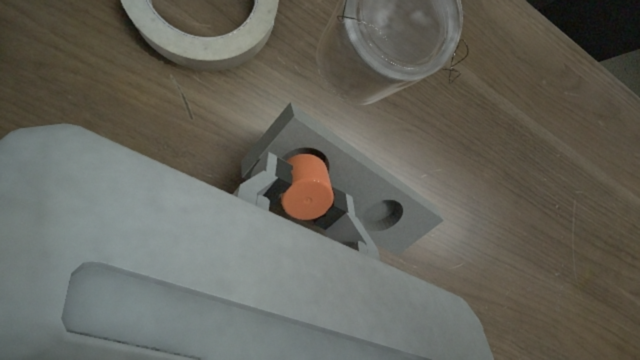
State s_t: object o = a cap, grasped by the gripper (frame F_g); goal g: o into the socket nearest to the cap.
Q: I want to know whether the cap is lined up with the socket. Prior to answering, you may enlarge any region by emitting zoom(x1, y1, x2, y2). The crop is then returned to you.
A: zoom(260, 120, 360, 220)
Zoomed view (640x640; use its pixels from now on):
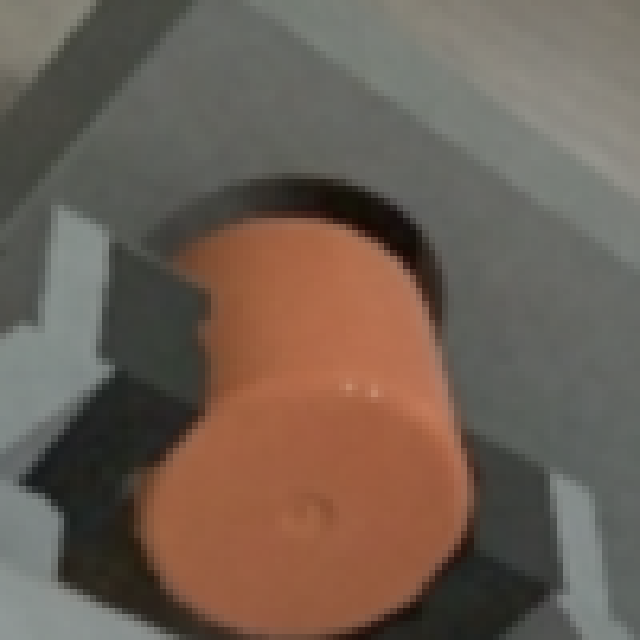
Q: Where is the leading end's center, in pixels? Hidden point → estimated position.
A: (280, 347)
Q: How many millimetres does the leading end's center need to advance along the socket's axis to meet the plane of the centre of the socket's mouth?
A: 4.1 mm
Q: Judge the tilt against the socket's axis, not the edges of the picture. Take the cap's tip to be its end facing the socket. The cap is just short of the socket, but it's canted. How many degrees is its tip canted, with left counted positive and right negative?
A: -3°
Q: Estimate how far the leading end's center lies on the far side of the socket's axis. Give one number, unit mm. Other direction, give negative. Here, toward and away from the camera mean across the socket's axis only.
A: -0.2
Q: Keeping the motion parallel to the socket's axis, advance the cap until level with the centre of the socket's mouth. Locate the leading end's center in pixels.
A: (273, 319)
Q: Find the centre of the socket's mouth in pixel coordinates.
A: (277, 321)
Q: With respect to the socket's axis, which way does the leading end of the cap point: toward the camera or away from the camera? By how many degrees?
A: away, 5°
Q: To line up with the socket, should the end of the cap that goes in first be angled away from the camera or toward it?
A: toward
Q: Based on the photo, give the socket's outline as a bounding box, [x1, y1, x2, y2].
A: [104, 175, 444, 452]
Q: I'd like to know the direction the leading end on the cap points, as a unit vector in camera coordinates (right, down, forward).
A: [-0.13, -0.57, 0.81]
